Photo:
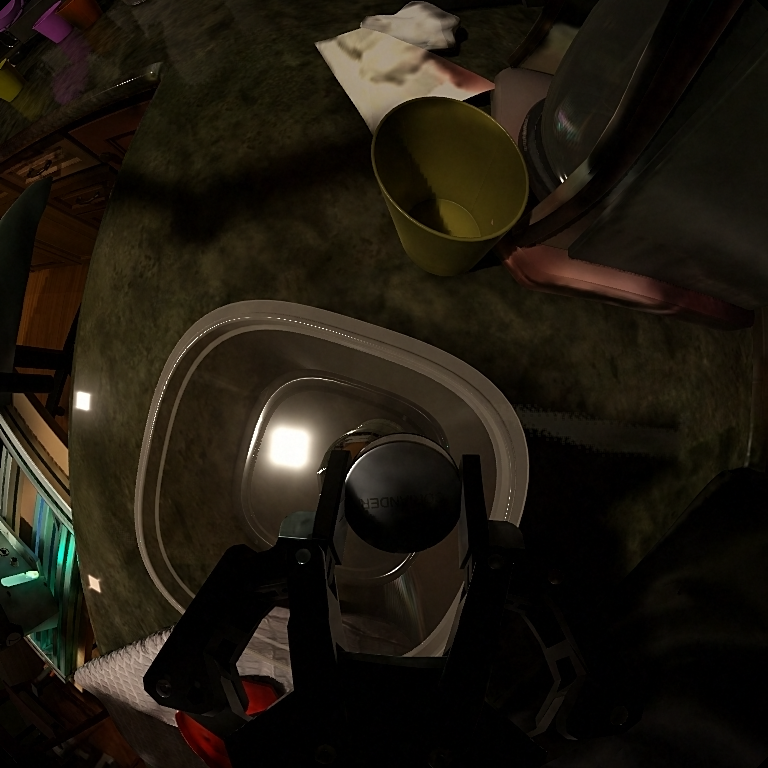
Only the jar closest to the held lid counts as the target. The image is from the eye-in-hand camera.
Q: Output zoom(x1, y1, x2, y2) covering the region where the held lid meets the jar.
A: zoom(280, 390, 620, 730)
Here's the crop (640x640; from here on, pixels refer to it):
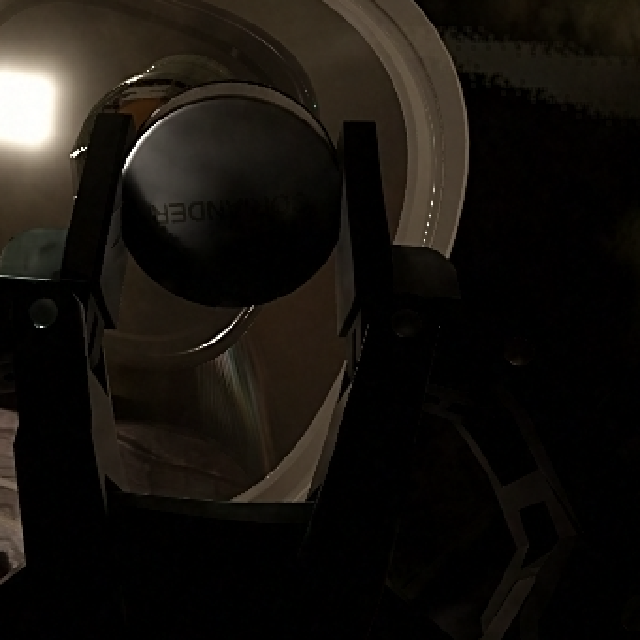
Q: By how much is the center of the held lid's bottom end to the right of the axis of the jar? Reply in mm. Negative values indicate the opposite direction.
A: 17.8
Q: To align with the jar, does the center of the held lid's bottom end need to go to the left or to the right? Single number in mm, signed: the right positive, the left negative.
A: -17.8
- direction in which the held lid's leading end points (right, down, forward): [0.09, -0.03, 1.00]
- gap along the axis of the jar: 8.1 mm
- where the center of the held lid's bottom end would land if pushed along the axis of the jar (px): [233, 175]
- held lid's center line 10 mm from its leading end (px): [230, 200]
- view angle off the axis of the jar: 16°
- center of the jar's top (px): [151, 173]
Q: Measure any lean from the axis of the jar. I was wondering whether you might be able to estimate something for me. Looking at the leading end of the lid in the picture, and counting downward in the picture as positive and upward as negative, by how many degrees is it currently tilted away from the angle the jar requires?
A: -3°
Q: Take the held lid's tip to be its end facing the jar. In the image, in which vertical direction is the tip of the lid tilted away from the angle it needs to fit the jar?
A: Up
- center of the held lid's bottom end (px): [231, 184]
